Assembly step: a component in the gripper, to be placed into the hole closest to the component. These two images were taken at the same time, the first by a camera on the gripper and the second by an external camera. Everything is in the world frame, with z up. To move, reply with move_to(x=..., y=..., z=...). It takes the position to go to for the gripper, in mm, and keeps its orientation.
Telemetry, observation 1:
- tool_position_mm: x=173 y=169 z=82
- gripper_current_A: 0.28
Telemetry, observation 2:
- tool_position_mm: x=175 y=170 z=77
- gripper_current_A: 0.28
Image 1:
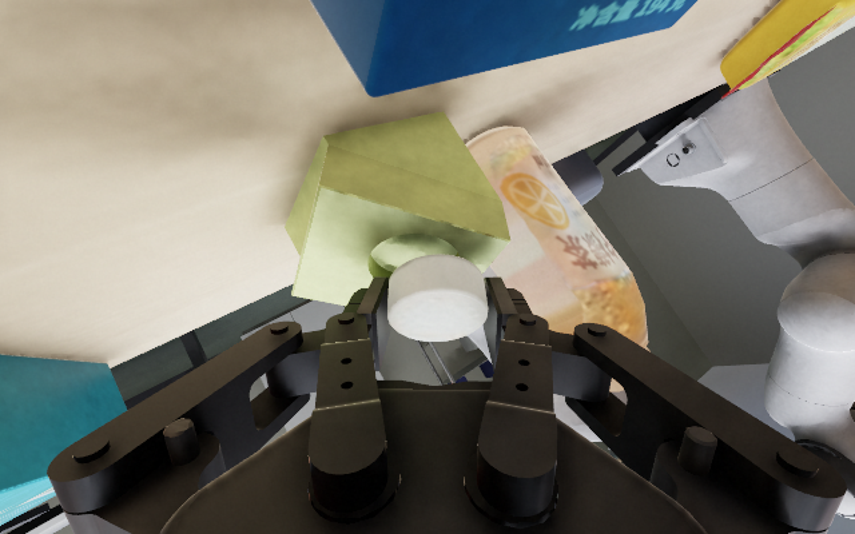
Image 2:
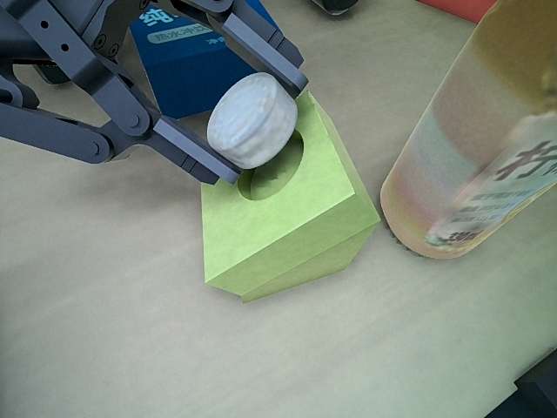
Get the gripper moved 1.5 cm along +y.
move_to(x=175, y=185, z=77)
